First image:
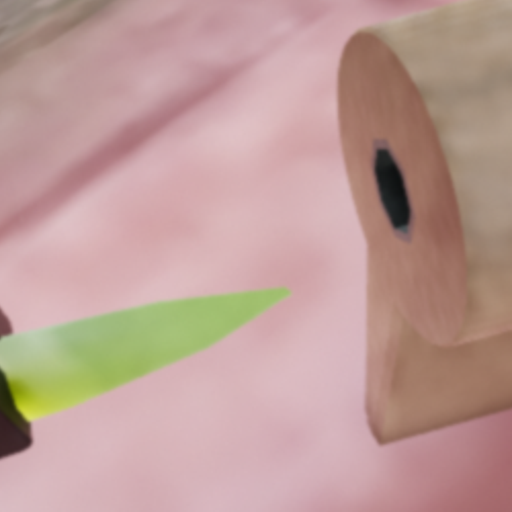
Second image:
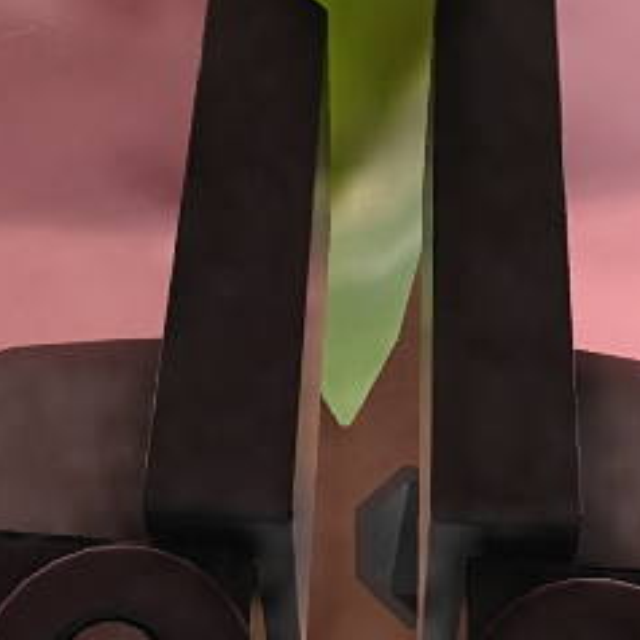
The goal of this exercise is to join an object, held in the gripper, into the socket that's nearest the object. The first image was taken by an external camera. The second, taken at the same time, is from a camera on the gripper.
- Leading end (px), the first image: (291, 290)
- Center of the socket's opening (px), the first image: (391, 190)
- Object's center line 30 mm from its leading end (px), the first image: (71, 359)
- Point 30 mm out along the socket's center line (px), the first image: (175, 250)
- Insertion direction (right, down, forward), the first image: [0.96, -0.27, 0.02]
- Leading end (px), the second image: (344, 421)
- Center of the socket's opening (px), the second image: (434, 545)
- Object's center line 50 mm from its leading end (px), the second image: (362, 43)
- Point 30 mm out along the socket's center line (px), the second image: (467, 395)
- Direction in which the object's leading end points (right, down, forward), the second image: [0.00, 0.69, 0.72]
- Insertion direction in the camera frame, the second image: [-0.02, 0.67, 0.74]
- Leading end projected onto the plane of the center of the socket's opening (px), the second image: (336, 502)
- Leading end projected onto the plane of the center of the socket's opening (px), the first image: (415, 255)

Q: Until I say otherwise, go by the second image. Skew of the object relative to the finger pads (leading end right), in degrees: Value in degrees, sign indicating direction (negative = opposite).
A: -1

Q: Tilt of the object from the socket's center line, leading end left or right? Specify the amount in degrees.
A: Right, 1 degree

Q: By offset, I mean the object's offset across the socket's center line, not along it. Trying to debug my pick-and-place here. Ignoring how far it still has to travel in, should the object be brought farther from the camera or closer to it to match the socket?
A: Closer

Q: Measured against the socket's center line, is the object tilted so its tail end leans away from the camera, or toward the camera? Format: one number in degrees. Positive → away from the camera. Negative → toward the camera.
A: 2

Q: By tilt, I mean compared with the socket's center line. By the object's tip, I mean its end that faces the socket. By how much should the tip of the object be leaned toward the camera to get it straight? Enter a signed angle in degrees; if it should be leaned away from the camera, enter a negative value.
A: -2°
